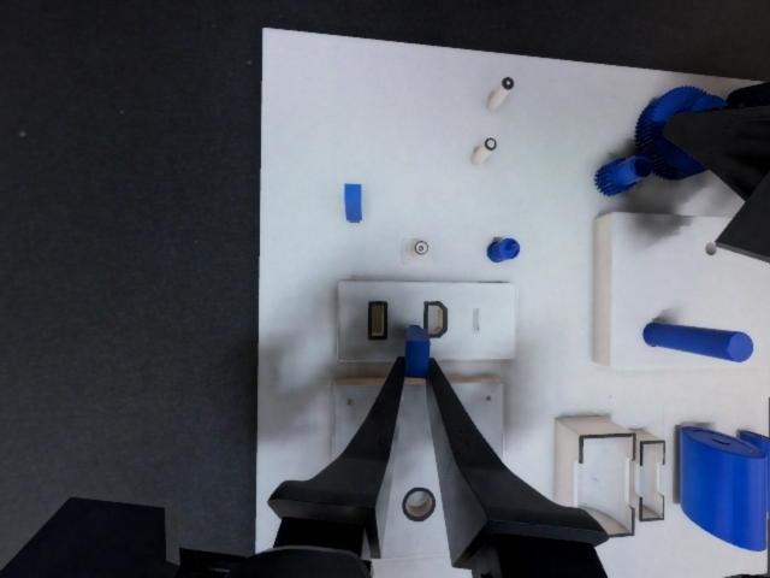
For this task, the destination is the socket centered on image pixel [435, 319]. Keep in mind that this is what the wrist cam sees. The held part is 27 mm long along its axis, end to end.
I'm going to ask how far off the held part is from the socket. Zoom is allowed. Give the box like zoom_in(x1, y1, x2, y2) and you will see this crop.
zoom_in(340, 270, 470, 400)
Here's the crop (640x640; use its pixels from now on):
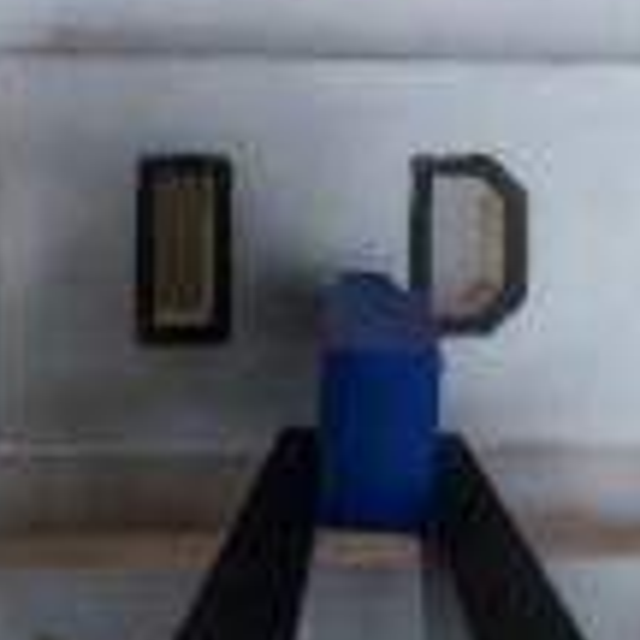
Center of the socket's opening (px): (468, 246)
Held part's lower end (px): (365, 333)
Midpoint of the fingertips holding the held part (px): (355, 458)
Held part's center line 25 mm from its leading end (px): (376, 436)
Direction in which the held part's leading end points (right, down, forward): [0.08, -0.23, 0.97]
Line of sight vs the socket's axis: 19 degrees
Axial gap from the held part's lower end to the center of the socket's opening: 3 mm
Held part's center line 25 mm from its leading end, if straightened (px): (416, 383)
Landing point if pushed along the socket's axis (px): (360, 328)
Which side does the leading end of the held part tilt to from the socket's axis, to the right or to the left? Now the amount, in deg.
Right, 9 degrees
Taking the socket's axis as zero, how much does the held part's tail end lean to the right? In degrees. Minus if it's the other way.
-9
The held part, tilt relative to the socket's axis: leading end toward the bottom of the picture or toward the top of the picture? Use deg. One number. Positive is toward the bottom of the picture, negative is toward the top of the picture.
-13
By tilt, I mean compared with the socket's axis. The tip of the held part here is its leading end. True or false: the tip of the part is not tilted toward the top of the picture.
False
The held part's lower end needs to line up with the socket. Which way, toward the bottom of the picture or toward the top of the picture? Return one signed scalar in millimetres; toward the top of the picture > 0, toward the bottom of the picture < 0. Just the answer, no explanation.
+10
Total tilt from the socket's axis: 16 degrees
